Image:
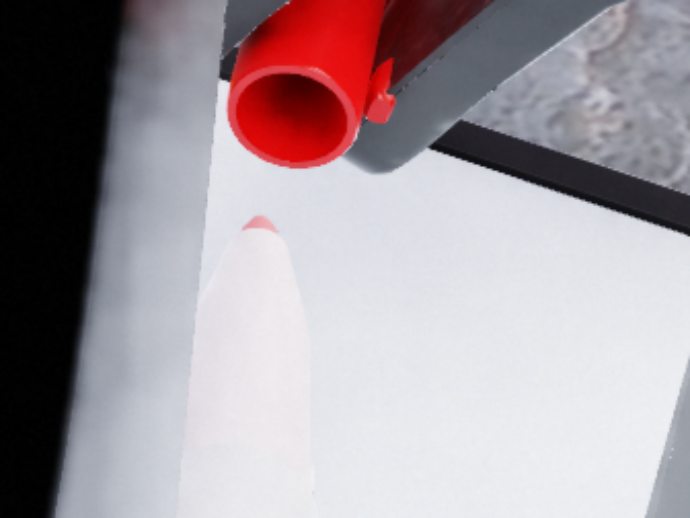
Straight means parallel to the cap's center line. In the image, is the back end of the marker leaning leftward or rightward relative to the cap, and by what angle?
Rightward, 4°
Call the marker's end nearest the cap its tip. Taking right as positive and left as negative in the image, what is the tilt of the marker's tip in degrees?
-4°
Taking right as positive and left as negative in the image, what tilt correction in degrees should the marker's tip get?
4°
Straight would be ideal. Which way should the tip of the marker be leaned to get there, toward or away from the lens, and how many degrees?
Toward the lens, 12°
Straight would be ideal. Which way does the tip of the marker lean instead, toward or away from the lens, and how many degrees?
Away from the lens, 12°
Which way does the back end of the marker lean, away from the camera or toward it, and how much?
Toward the camera, 12 degrees.
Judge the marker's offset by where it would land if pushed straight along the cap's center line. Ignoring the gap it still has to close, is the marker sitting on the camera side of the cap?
Yes
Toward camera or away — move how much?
2 mm away from the camera.
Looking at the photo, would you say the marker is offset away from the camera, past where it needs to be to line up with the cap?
No
